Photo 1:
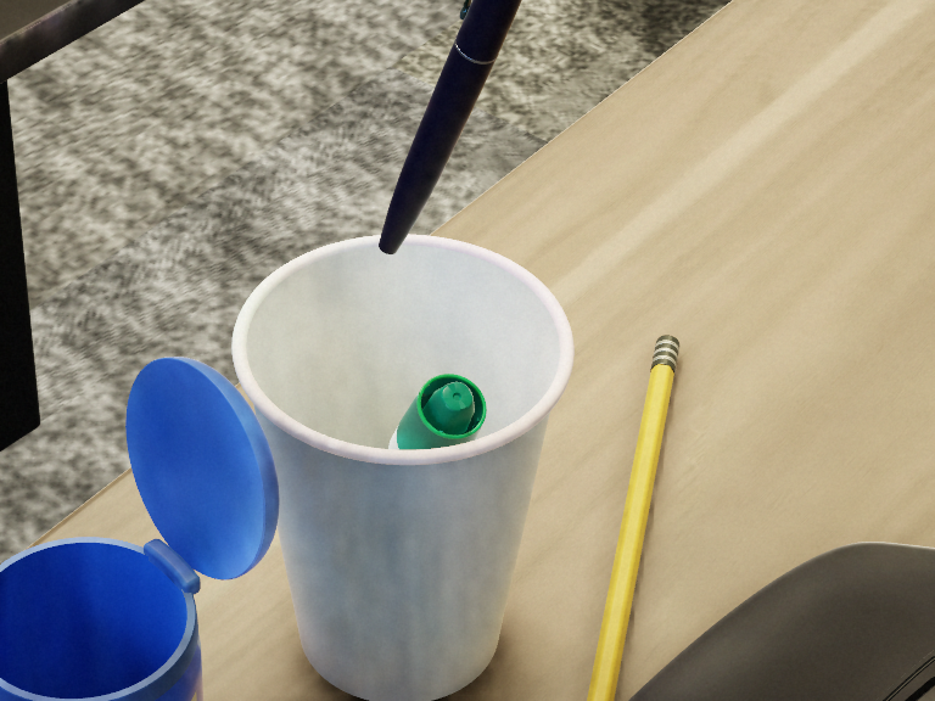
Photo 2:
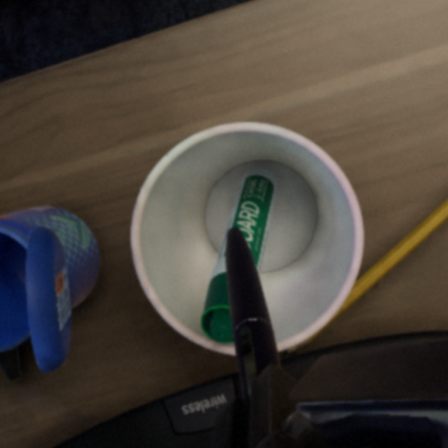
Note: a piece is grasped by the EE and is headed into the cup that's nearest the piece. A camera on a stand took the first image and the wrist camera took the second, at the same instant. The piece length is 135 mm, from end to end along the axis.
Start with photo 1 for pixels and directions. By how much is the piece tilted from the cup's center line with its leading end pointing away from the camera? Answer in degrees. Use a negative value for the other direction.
8
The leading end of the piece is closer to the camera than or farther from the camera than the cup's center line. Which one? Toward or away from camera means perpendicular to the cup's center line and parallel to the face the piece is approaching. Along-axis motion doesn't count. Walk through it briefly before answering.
Leading end at (388, 247), cup at (404, 340)
Gap along the axis ≈ 27.7 mm
Pushed straight in, it lands at (386, 330)
Its miss has a component of 9.4 px farther from the camera
Scale that way ≈ 2.5 px/mm
Offset = 9.4 / 2.5 = 3.8 mm
Answer: Farther
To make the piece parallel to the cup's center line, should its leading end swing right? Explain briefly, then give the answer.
Leading end at (388, 247)
50 mm back along its center line: (449, 109)
If it were straight, that would be at (391, 84)
The difference has a component of 58.1 px right
At about 4.17 px/mm, that's 58.1 / 4.17 = 13.9 mm
Its rear end leans asin(13.9 / 50) = 16° that way, so its leading end points left
Answer: Yes
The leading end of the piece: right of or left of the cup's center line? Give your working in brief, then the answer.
Leading end at (388, 247), cup at (404, 340)
Gap along the axis ≈ 27.7 mm
Pushed straight in, it lands at (386, 330)
Its miss has a component of 18.4 px left
Scale that way ≈ 3.85 px/mm
Offset = 18.4 / 3.85 = 4.8 mm
Answer: Left
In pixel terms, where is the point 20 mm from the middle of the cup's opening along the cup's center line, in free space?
(406, 280)
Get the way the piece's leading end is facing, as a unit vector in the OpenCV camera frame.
[-0.31, 0.63, 0.71]
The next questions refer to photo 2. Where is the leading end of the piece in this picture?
(234, 233)
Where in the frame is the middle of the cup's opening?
(245, 240)
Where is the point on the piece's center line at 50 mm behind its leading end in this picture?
(246, 300)
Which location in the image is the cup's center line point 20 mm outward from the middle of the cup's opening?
(241, 247)
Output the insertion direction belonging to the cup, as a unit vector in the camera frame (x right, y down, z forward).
[0.11, -0.09, 0.99]
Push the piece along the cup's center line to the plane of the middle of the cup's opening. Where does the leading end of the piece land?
(240, 225)
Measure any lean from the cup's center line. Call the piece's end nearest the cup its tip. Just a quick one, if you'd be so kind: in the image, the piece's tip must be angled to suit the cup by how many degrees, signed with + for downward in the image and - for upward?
+15°
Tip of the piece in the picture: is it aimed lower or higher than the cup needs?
higher
